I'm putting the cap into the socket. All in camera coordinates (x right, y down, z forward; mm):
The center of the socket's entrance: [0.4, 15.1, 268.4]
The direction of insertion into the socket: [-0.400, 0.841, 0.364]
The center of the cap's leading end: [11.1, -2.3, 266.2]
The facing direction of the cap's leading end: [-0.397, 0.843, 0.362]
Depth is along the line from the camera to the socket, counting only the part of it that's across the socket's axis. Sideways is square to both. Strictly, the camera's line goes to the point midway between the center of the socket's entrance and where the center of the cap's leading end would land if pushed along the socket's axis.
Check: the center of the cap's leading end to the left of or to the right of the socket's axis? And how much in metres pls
Right, 0.0020 m

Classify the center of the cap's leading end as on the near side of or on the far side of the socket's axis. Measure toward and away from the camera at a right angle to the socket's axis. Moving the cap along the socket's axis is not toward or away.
Far side

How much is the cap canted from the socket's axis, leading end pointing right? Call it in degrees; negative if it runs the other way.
0
